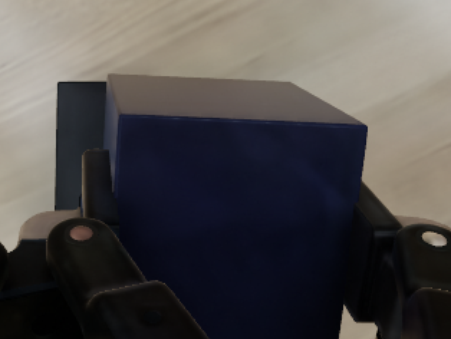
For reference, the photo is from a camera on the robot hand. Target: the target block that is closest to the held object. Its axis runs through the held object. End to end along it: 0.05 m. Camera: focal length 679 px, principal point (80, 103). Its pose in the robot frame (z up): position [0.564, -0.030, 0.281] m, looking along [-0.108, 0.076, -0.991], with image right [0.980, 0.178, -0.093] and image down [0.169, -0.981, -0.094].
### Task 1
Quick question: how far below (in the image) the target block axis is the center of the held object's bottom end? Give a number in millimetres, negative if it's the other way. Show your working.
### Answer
Leading end at (191, 165), target block at (160, 186)
Gap along the axis ≈ 22.6 mm
Pushed straight on, it lands at (186, 165)
Its miss has a component of 20.8 px up in the image
Scale that way ≈ 3.26 px/mm
Offset = 20.8 / 3.26 = 6.4 mm
So: -6.4

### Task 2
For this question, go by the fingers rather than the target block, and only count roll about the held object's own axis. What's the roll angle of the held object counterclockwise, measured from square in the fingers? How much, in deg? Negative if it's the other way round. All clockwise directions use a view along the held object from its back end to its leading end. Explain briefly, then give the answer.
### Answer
Across its leading end, its midline runs from (102, 161) to (281, 169)
Square in the fingers, that would run from (102, 163) to (281, 166)
So it's rolled about 2° clockwise
So: -2

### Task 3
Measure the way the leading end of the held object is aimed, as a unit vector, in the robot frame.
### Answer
[-0.14, 0.28, -0.95]

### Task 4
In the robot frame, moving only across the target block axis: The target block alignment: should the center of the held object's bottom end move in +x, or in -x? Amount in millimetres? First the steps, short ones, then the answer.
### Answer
Move right ≈ -8.2 mm, along [0.98, 0.18, 0.00]
Move down in the image ≈ 6.4 mm, along [0.18, -0.98, 0.00]
x: -8.2 × 0.98 + 6.4 × 0.18 = -6.9 mm
So: 6.9 mm -x

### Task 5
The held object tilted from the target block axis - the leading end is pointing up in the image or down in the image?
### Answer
up

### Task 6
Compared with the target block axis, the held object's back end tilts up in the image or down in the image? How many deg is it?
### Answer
18° down

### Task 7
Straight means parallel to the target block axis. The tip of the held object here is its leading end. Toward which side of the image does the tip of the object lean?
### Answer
Left

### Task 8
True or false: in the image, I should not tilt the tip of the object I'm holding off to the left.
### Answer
True

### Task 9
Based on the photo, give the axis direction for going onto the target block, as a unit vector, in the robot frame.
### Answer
[0.00, 0.00, -1.00]

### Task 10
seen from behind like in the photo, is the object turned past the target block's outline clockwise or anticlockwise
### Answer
clockwise

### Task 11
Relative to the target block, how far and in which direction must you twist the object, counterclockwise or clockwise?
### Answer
Twist it 3° counterclockwise.

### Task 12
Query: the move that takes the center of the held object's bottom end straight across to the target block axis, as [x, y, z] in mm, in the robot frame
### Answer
[-6.9, -7.7, 0.0]
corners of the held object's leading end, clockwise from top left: (107, 73), (291, 81), (272, 252), (97, 245)
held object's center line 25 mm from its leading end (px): (209, 196)
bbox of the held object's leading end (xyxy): [97, 73, 291, 252]
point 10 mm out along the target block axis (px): (161, 187)
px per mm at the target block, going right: 3.3
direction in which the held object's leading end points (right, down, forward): [0.00, -0.21, 0.98]
